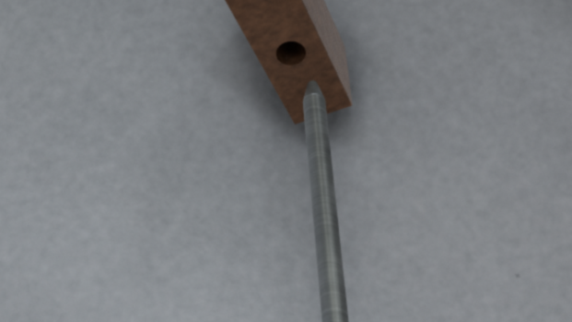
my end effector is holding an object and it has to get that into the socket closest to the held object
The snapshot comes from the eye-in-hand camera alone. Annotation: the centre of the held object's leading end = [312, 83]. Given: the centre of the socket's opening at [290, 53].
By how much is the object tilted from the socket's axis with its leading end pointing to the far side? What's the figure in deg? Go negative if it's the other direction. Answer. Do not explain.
0
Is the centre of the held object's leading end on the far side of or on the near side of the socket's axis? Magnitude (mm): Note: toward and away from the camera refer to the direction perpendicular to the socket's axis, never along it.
Near side, 3.6 mm
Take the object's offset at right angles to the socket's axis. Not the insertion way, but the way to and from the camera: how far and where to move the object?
3.6 mm farther from the camera
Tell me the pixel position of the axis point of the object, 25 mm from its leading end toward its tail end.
[318, 151]
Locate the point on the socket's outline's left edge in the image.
[276, 54]
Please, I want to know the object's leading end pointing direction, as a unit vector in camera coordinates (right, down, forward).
[-0.06, -0.83, 0.55]
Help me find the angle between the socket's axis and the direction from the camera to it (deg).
40°
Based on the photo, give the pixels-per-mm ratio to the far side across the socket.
2.8
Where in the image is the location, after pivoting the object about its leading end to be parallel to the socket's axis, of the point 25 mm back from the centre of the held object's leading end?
[318, 151]
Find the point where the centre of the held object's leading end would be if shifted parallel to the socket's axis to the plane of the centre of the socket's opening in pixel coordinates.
[308, 41]
